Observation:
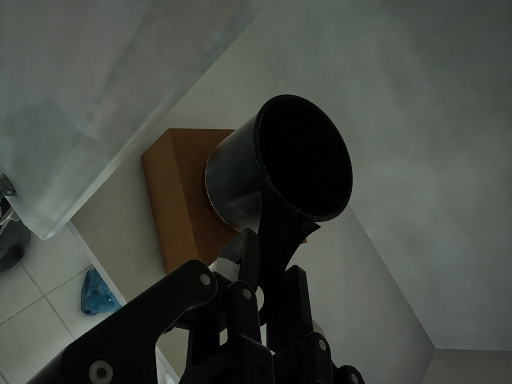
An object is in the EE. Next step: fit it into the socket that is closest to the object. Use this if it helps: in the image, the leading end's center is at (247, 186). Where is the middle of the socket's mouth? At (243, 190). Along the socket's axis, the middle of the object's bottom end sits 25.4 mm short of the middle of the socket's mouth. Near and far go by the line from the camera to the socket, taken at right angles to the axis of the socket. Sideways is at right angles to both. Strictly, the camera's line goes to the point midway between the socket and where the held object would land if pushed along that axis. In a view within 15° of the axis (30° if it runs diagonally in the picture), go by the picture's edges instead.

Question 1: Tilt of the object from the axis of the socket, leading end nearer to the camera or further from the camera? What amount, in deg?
0°
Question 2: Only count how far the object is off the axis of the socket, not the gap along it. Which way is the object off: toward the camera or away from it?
Toward the camera, 15.7 mm.
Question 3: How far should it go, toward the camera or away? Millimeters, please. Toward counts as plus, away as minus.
-15.7 mm
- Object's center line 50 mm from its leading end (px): (296, 161)
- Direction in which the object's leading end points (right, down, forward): [-0.59, 0.28, 0.75]
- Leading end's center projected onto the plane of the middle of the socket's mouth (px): (228, 196)
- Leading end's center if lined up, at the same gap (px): (263, 180)
